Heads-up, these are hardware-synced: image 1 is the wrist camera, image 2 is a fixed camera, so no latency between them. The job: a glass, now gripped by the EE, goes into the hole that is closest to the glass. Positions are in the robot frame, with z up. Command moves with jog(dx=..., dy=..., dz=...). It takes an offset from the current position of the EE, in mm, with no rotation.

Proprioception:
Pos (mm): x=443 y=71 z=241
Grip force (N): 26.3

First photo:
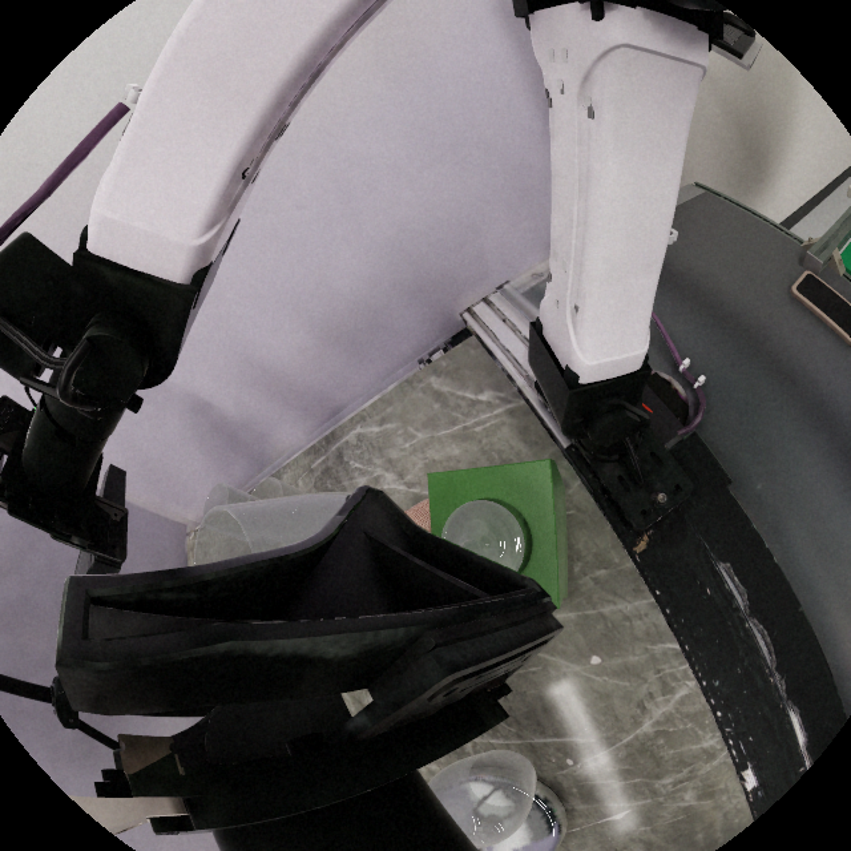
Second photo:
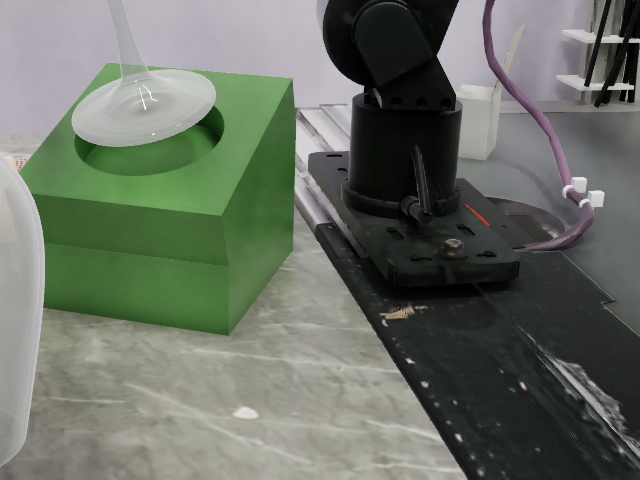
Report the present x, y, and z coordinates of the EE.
x=443 y=71 z=241
